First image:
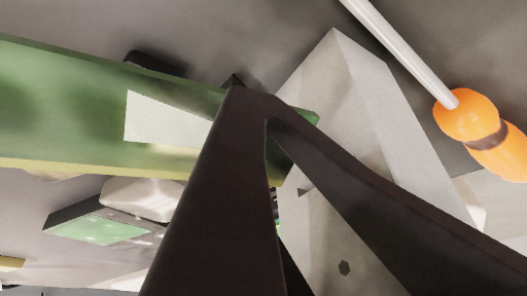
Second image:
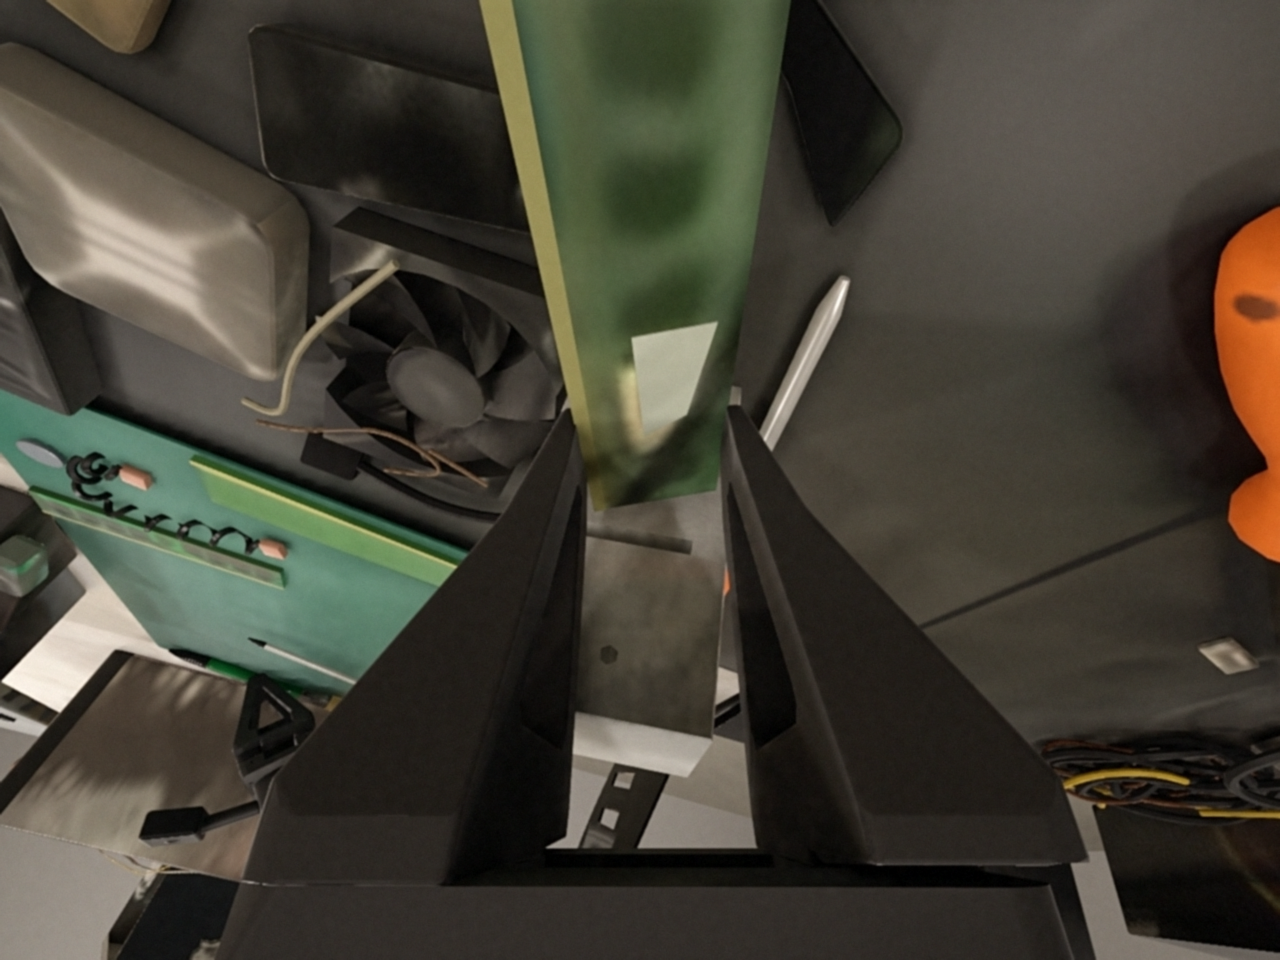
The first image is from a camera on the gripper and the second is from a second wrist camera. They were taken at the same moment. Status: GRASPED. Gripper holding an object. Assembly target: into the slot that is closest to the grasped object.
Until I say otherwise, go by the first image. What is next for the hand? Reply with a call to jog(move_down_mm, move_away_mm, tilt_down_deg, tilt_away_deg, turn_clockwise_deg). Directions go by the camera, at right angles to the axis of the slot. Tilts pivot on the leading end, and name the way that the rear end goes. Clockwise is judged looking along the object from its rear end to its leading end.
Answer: jog(5.3, 0.1, -8, 1, 20)
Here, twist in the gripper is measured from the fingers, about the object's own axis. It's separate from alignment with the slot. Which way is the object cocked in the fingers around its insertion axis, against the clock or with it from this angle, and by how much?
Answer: Against the clock, 10°
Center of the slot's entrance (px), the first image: (323, 175)
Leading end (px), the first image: (296, 151)
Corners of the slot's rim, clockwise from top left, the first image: (296, 187), (353, 149), (357, 160), (298, 197)
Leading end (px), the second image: (654, 494)
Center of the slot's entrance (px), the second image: (633, 537)
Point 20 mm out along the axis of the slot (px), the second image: (638, 490)
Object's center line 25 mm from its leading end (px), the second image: (652, 430)
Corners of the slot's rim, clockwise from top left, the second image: (578, 519), (692, 540), (690, 555), (573, 534)
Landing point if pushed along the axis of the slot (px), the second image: (649, 527)
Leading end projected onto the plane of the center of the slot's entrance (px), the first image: (327, 162)
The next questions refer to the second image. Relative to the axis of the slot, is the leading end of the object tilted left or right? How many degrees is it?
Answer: 5 degrees right
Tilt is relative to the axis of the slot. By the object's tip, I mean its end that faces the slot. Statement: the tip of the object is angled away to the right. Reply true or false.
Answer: true
